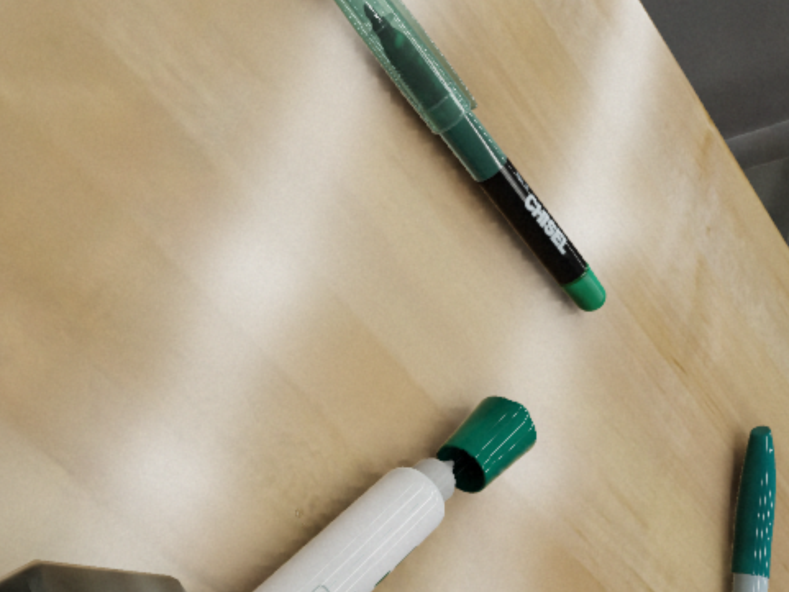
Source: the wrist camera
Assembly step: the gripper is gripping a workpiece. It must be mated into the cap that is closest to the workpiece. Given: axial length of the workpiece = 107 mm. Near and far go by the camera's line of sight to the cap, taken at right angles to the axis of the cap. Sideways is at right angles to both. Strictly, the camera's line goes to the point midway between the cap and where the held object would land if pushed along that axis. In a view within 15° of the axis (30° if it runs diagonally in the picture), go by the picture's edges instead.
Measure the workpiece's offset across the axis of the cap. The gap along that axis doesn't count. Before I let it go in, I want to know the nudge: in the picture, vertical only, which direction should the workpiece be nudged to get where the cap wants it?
Down
